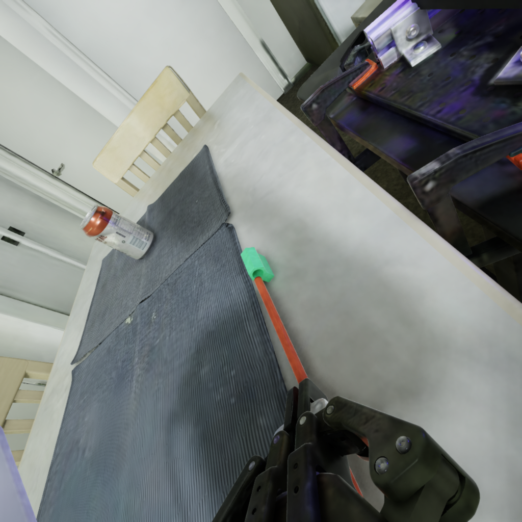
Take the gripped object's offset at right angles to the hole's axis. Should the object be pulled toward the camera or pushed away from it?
pulled
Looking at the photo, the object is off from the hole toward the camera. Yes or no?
No
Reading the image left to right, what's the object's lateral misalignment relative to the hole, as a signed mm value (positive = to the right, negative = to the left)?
-2 mm
